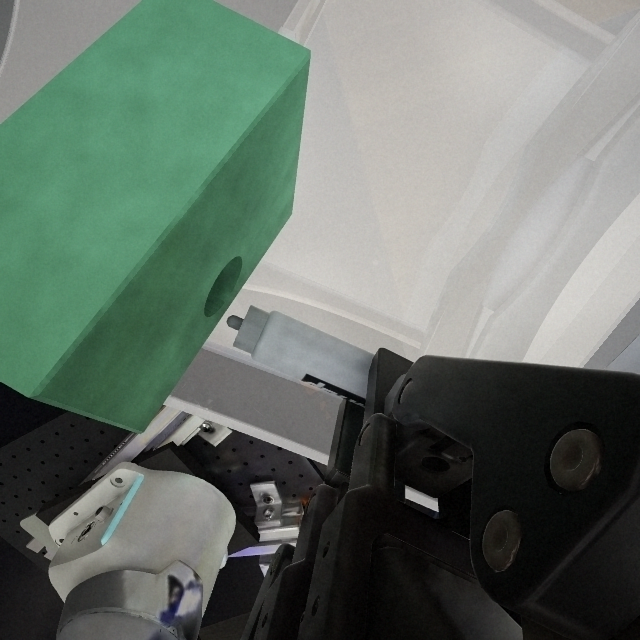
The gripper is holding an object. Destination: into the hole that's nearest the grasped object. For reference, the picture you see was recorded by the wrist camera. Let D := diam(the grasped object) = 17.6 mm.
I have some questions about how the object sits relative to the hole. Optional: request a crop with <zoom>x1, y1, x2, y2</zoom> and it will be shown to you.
<zoom>180, 190, 420, 430</zoom>
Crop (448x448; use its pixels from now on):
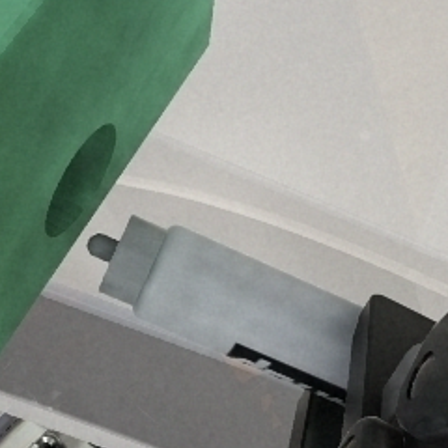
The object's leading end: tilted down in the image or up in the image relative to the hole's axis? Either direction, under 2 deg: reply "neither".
Down
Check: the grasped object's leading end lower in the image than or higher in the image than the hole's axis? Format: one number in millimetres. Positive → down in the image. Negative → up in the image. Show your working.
Leading end at [88, 240], hole at [82, 181]
Gap along the axis ≈ 3.6 mm
Pushed straight in, it lands at [69, 230]
Its miss has a component of 49.3 px down in the image
Scale that way ≈ 6.07 px/mm
Offset = 49.3 / 6.07 = 8.1 mm
So: 8.1
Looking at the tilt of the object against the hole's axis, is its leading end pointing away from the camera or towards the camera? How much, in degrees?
11 deg towards
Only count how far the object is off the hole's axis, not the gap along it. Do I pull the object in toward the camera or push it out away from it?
Pull it in toward the camera, 8.2 mm.
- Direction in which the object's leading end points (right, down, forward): [-0.90, -0.41, -0.14]
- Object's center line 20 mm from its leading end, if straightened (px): [190, 297]
